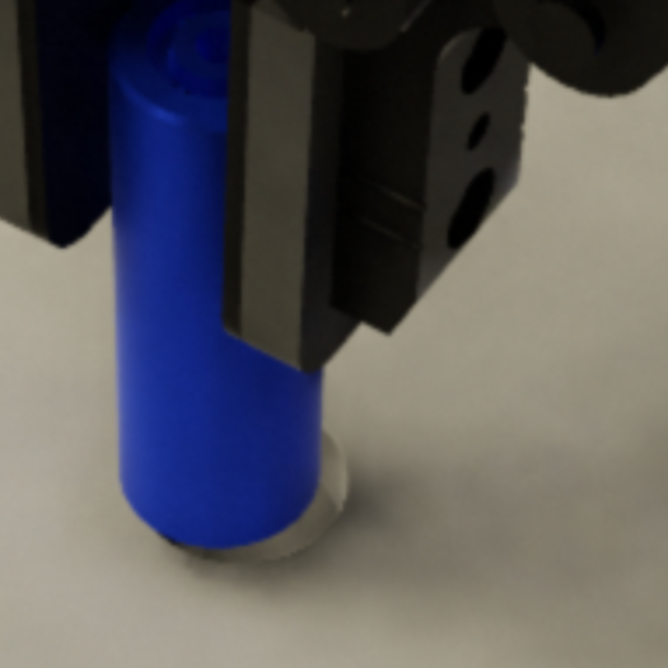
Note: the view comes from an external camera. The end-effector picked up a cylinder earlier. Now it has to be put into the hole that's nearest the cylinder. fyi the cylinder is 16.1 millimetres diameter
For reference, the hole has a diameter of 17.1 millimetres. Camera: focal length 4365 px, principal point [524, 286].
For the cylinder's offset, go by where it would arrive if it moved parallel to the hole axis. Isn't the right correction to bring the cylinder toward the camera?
No

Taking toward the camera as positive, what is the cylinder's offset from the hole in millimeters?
2.5 mm

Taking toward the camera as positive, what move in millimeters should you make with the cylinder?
-2.5 mm

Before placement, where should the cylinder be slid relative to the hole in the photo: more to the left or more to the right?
It should be slid more to the right.

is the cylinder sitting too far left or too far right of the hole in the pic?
too far left

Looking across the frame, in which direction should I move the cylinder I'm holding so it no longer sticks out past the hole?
To the right.
